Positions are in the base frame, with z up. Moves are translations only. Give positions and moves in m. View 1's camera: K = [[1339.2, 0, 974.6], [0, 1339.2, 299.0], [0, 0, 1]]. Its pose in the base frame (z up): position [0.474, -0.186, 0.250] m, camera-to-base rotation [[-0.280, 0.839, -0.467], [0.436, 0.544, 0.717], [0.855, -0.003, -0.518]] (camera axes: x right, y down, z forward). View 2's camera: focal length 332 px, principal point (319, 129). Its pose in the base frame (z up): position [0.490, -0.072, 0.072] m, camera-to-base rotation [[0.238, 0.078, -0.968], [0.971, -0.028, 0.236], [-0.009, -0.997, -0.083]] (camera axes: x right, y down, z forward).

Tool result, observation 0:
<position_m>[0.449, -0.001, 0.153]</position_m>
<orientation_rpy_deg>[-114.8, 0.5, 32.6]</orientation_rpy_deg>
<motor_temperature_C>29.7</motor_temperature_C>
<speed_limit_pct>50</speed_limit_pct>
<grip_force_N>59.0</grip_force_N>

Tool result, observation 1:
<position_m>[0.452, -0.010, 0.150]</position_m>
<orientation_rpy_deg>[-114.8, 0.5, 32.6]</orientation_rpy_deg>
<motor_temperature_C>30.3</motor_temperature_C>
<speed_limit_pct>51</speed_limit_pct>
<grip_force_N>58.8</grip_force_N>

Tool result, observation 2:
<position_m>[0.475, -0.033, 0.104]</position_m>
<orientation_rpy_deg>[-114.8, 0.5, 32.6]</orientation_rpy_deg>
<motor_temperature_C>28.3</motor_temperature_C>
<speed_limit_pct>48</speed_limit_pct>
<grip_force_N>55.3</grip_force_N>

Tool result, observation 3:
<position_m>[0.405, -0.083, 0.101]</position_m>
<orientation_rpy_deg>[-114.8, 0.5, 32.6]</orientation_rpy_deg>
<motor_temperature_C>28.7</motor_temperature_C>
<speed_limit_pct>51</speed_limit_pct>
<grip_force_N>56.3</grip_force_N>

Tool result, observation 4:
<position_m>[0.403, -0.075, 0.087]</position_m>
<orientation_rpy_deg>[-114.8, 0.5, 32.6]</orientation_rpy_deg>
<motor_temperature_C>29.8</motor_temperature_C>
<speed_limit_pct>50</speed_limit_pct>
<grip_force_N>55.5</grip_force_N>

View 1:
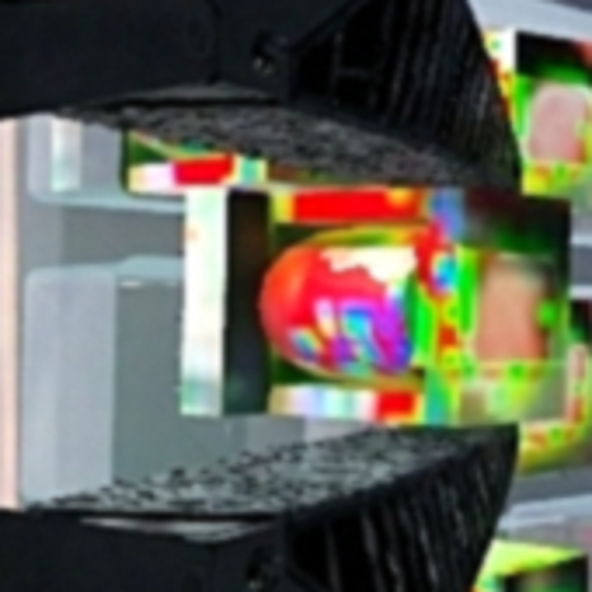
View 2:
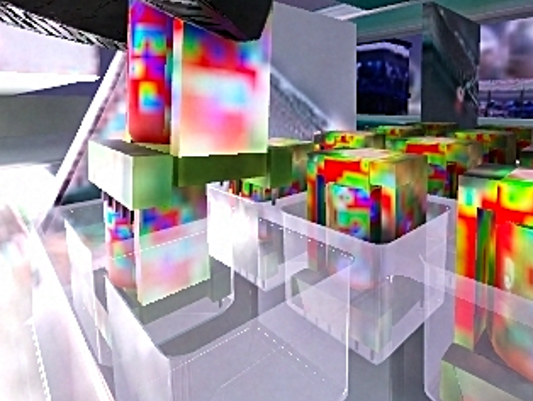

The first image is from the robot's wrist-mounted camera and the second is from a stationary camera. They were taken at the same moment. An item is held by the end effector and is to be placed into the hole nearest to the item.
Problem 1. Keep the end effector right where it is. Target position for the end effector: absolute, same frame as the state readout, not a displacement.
[0.403, -0.075, 0.087]
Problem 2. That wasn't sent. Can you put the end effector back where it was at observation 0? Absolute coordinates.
[0.449, -0.001, 0.153]
